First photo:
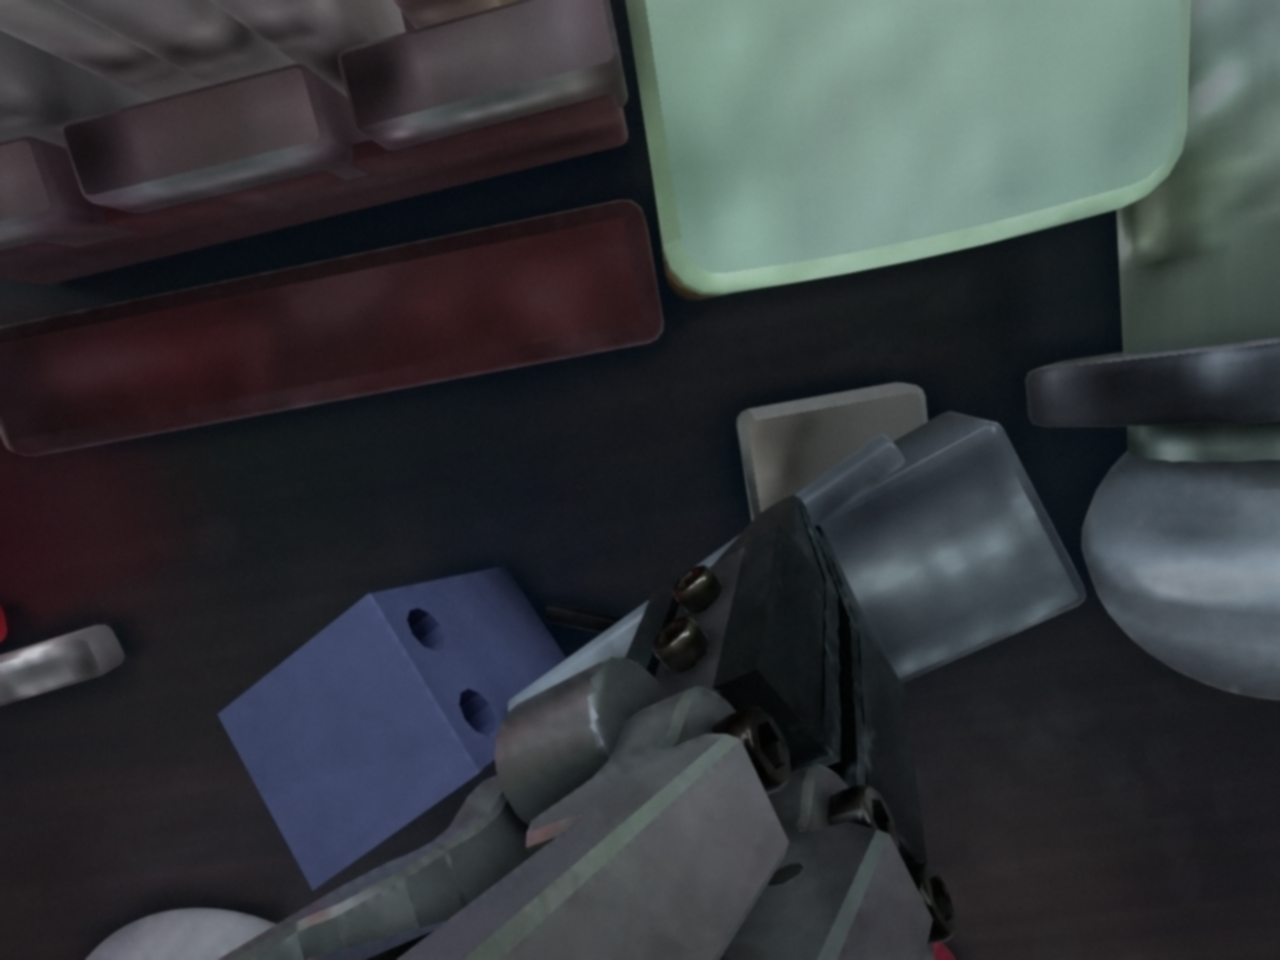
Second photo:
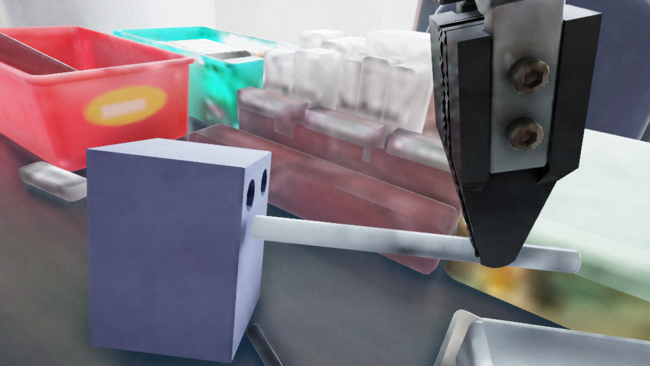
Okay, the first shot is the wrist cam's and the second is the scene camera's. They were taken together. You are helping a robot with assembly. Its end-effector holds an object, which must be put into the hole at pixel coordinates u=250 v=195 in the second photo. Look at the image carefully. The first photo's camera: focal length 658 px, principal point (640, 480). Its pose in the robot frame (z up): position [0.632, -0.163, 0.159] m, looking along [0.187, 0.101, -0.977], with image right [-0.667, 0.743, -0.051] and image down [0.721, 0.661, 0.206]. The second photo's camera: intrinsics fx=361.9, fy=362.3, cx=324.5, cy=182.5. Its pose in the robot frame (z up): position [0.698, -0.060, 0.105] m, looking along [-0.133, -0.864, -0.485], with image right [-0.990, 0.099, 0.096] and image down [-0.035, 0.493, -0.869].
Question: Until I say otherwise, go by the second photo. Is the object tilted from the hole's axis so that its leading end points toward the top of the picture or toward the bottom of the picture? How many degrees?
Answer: 0.8° down

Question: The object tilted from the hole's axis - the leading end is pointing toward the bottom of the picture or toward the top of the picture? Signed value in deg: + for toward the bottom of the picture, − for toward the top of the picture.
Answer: 0.8

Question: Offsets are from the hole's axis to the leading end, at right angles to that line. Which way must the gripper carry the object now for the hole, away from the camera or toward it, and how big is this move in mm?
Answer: Away from the camera, 2.4 mm.

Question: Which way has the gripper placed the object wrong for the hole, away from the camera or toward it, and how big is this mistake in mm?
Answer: Toward the camera, 2.4 mm.

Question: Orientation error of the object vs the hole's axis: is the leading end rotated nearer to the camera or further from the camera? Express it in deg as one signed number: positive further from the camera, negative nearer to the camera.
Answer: 0.5

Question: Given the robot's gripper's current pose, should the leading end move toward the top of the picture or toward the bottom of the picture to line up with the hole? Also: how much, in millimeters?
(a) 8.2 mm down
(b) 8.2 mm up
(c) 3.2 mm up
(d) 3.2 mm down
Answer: b

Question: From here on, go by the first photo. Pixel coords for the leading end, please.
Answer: (517, 714)

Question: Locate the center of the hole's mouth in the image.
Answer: (477, 711)

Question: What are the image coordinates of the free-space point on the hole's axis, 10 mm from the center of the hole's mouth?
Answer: (518, 681)

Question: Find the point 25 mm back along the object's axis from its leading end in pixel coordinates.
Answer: (619, 642)

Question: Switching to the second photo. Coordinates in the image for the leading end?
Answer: (253, 226)

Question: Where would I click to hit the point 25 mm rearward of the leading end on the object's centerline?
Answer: (347, 236)

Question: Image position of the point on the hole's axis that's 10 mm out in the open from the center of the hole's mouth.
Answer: (287, 199)

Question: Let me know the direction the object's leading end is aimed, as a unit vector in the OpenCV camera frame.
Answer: [-0.99, -0.10, 0.02]

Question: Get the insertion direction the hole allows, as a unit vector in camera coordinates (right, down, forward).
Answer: [-0.99, -0.12, 0.01]

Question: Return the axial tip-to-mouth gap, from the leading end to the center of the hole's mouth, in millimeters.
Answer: 2.3

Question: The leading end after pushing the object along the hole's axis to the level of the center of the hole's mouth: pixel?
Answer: (244, 225)

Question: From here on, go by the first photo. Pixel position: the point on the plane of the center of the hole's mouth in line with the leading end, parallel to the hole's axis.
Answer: (508, 721)

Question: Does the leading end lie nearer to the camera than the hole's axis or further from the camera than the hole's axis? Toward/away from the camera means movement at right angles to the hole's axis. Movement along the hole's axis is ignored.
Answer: further

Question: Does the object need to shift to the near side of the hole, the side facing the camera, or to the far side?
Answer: near

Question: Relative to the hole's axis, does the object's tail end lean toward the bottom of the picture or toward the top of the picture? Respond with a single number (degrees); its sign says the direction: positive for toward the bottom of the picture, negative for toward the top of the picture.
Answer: 0.2
